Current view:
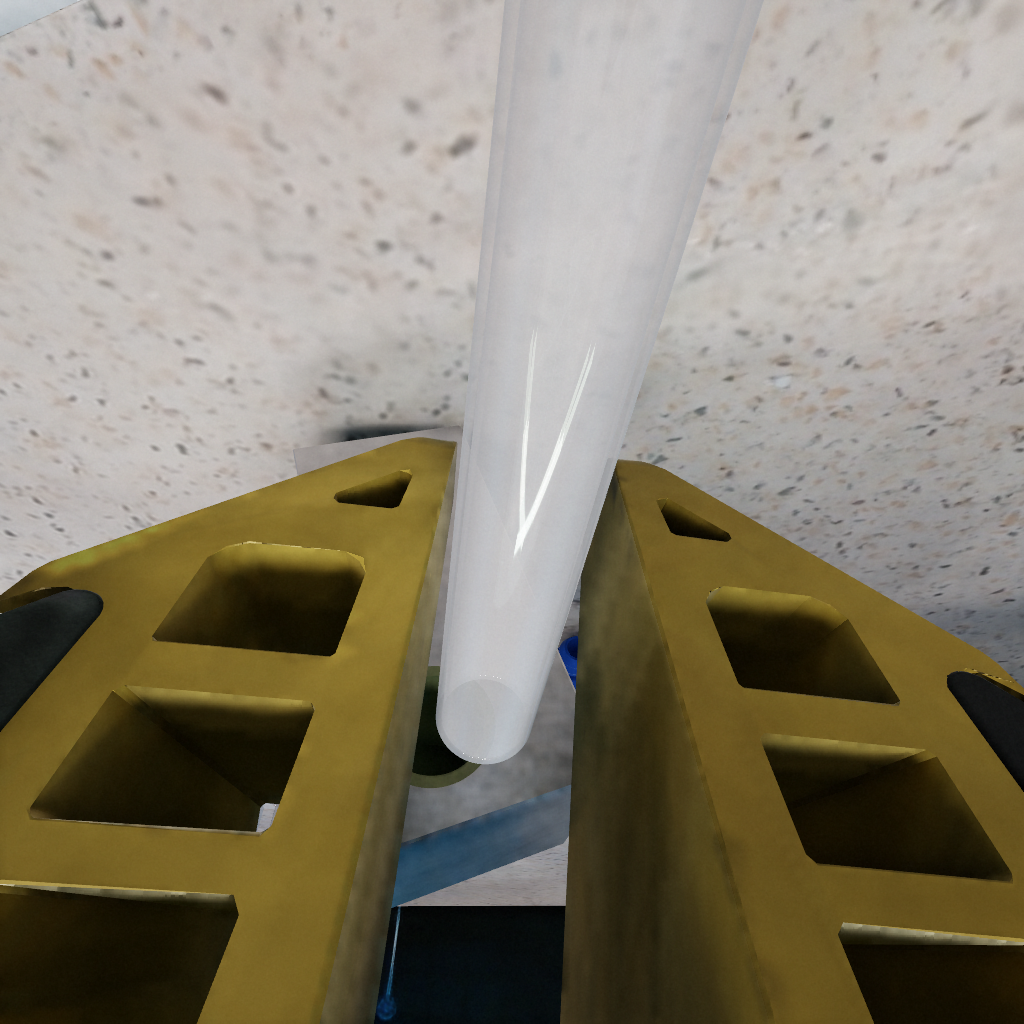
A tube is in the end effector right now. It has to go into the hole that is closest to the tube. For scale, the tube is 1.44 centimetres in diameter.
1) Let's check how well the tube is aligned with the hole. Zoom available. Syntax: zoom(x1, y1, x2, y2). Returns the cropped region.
zoom(280, 480, 760, 960)
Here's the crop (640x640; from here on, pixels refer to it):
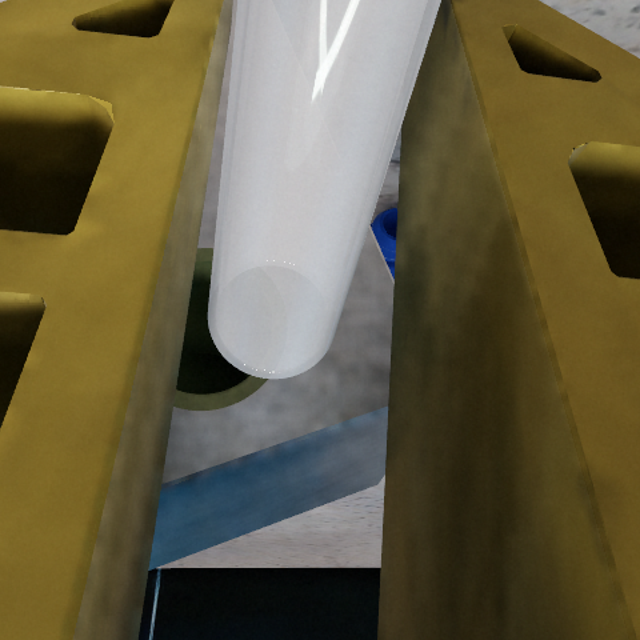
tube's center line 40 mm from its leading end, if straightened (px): (316, 103)
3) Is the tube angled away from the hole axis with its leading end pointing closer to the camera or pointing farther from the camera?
closer
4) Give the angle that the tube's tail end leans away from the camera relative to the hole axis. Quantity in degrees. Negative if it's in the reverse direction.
5
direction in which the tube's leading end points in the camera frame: [-0.13, 0.72, 0.68]
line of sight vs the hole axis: 22°
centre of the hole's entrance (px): (204, 324)
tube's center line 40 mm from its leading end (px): (323, 69)
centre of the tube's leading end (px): (272, 317)
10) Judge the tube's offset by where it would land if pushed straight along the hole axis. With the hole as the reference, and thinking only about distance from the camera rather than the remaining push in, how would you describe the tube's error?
Closer to the camera than the target
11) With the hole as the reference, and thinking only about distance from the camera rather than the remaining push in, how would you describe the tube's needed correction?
Further from the camera
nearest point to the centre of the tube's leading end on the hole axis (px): (207, 274)
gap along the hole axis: 14.3 mm
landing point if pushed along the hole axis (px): (262, 363)
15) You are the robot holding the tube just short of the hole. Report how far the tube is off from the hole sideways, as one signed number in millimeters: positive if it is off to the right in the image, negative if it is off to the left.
+7.9 mm
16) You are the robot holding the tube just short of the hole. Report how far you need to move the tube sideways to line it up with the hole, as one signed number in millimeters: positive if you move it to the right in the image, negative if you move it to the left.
-7.9 mm
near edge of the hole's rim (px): (194, 394)
